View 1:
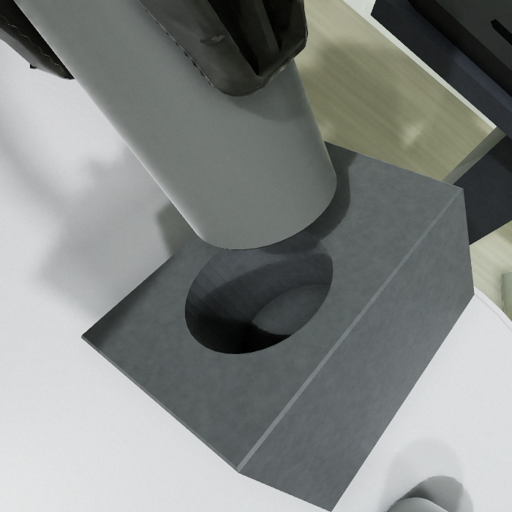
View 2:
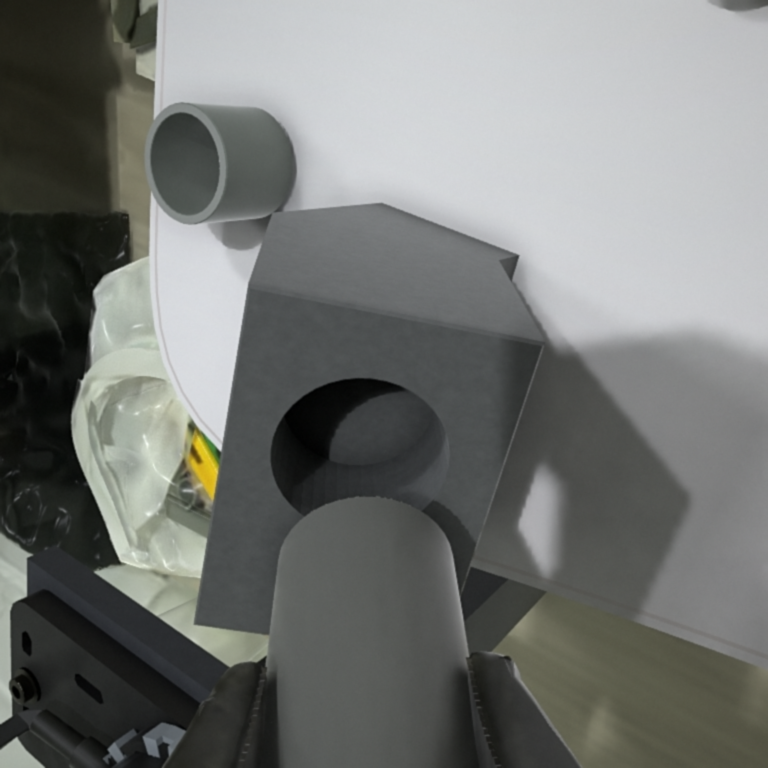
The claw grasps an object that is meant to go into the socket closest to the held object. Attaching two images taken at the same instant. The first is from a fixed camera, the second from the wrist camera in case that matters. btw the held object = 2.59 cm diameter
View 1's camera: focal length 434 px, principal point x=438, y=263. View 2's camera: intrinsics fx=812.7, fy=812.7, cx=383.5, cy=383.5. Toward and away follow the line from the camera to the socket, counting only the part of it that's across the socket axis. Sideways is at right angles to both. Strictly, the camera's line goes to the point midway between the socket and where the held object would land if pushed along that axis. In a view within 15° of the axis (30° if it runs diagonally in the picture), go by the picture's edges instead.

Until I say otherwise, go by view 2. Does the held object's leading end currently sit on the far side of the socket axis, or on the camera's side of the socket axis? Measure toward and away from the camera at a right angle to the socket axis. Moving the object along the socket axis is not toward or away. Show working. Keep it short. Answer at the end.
View 2: leading end at x=365, y=565, socket at x=360, y=458
View 1: leading end at x=266, y=196, socket at x=259, y=284
Let g be the gap along the axis, d the offset away from view 2's camera, and s the offset to the right in view 2
s ≈ 0.4 mm
In view 2 it looks 15.9 mm out along the axis: 0.51 g + 0.86 d = 15.9
In view 1 it looks 10.3 mm across the axis (right is positive): 0.88 d - 0.48 s = 10.3
Solving: g = 11.1 mm, d = 11.9 mm
Answer: Far side

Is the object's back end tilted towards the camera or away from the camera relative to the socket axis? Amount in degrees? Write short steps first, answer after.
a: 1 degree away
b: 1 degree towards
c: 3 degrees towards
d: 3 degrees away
If it were straight, the object would be seen about 38° from end-on
It's seen about 41° from end-on
Its back end leans 41 - 38 = 3° away from the camera, so its leading end points towards the camera
Answer: d
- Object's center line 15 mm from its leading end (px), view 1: x=226, y=123
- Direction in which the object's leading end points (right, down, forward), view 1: [0.10, 0.63, 0.77]
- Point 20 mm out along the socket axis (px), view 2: x=362, y=536
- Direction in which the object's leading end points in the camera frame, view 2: [-0.03, -0.47, 0.88]
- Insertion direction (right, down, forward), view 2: [-0.04, -0.43, 0.90]
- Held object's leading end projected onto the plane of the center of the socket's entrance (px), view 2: x=364, y=522
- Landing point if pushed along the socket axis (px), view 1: x=290, y=235

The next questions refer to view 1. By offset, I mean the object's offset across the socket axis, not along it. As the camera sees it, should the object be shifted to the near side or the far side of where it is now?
the near side

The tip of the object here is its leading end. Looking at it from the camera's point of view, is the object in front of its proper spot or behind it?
behind

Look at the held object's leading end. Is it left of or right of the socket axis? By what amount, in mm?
9.8 mm right

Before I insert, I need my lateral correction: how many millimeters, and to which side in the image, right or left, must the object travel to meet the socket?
9.8 mm, left
